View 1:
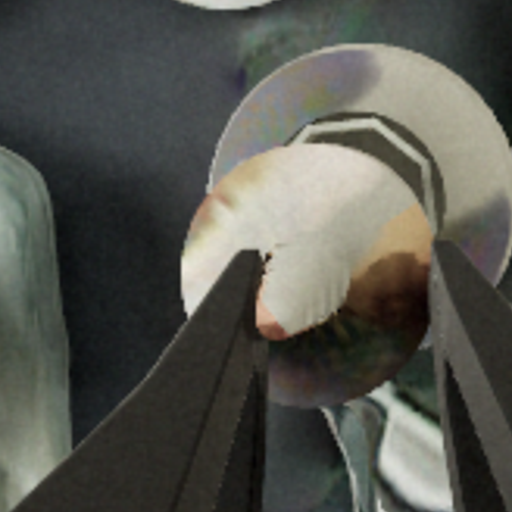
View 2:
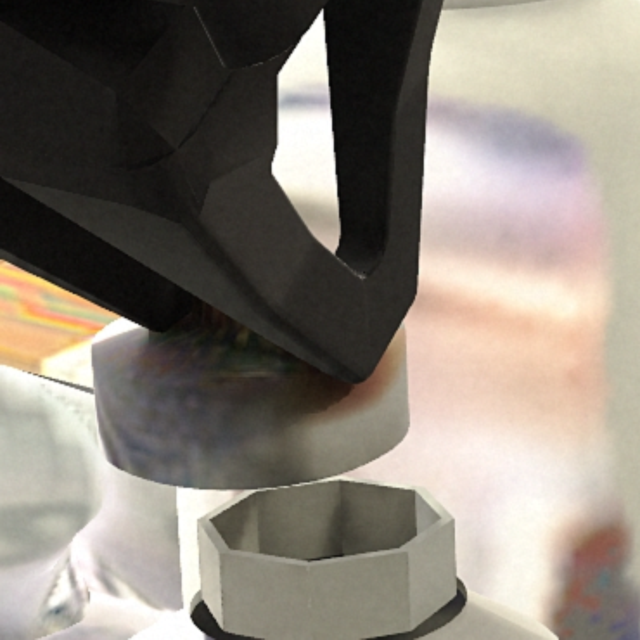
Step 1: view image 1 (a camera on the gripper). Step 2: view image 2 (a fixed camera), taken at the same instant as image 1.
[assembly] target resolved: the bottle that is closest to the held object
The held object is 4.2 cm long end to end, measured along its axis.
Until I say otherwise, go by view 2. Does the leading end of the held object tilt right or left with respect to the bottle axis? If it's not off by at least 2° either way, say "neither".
neither
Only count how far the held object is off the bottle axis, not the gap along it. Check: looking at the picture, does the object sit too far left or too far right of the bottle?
Too far left
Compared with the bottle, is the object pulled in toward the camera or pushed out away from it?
Pulled in
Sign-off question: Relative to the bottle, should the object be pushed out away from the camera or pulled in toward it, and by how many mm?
Out away from the camera, 3.9 mm
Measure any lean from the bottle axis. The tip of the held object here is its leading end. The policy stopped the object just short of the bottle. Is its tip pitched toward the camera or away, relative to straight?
Its tip is pitched away from the camera.
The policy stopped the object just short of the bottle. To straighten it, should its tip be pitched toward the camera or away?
Its tip should be pitched toward the camera.
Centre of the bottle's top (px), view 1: [349, 205]
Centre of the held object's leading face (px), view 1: [318, 260]
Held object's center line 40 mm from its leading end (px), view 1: [277, 316]
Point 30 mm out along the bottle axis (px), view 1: [331, 217]
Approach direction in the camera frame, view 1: [0.08, 0.12, 0.99]
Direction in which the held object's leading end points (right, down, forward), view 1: [0.07, 0.09, 0.99]
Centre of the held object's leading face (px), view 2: [255, 436]
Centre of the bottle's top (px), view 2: [325, 518]
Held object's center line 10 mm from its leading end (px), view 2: [250, 357]
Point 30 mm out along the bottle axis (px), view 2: [315, 283]
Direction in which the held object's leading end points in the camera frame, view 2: [0.03, 0.96, 0.27]
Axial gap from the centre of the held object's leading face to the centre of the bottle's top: 12.3 mm
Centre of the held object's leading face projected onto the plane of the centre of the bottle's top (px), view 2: [260, 533]
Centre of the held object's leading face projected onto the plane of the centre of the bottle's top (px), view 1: [326, 251]
